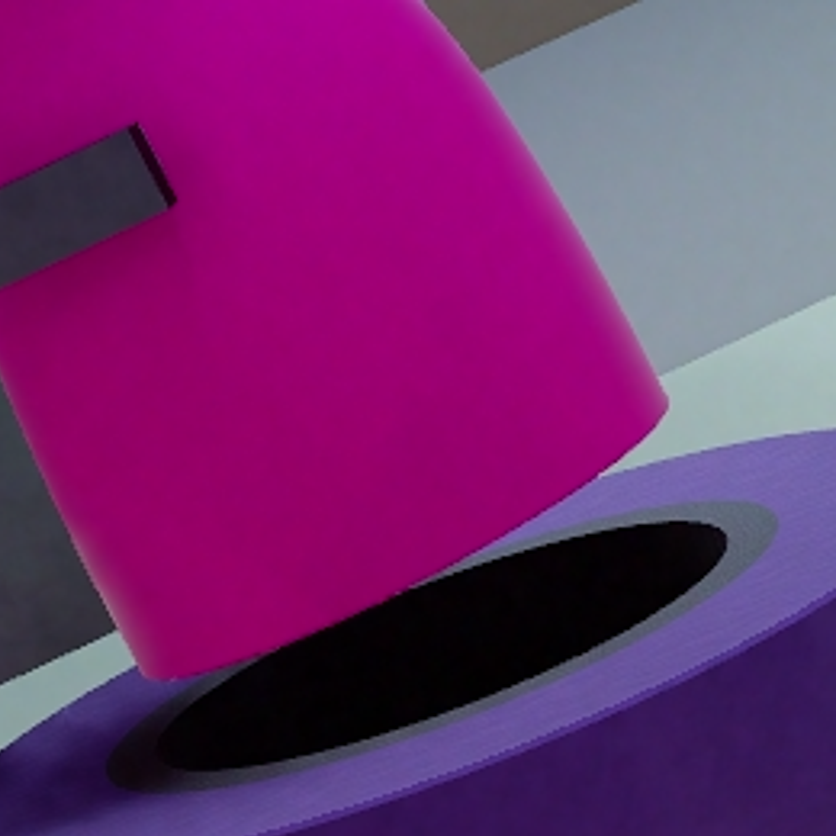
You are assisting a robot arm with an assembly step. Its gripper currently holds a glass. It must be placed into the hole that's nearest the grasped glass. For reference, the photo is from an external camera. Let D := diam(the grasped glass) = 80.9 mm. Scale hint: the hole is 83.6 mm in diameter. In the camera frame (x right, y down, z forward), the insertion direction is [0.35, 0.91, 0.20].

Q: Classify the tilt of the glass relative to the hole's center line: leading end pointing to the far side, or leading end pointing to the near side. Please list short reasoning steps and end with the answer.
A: If it were straight, the glass would be seen about 79° from end-on
It's seen about 82° from end-on
Its top leans 82 - 79 = 3° to the far side, so its leading end points to the near side
Answer: near side
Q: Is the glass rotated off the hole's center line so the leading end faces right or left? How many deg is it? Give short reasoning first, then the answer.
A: Leading end at (406, 539)
50 mm back along its center line: (237, 214)
If it were straight, that would be at (276, 199)
The difference has a component of 41.7 px left
At about 7.41 px/mm, that's 41.7 / 7.41 = 5.6 mm
Its top leans asin(5.6 / 50) = 6° that way, so its leading end points right
Answer: 6 degrees right
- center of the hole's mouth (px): (440, 643)
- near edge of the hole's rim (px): (464, 705)
